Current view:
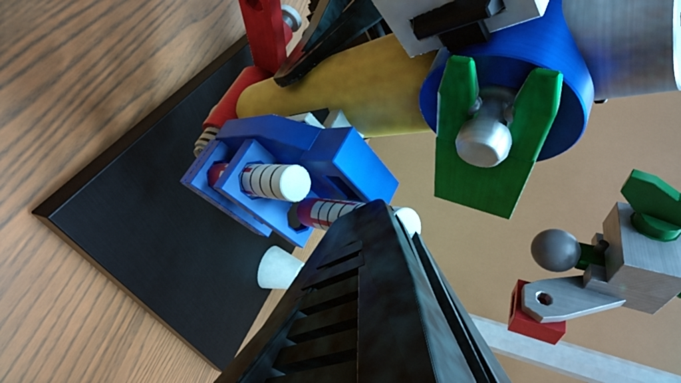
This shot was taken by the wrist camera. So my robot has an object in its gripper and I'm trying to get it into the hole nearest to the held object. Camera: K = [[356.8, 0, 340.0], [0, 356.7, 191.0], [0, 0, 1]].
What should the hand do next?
Tilt the object's tail end 11.0 degrees away from the viewer, pivoting on its leading end. Shift the object 1.9 mm toward the bottom of the picture. Then slide it straight in.
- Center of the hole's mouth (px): (300, 216)
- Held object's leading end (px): (305, 210)
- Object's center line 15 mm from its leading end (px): (329, 215)
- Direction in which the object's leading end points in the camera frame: [-0.53, -0.04, 0.84]
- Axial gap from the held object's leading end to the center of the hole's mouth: 1.9 mm
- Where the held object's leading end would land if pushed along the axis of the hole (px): (302, 210)
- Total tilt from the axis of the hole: 11.0 degrees
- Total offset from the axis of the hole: 1.9 mm
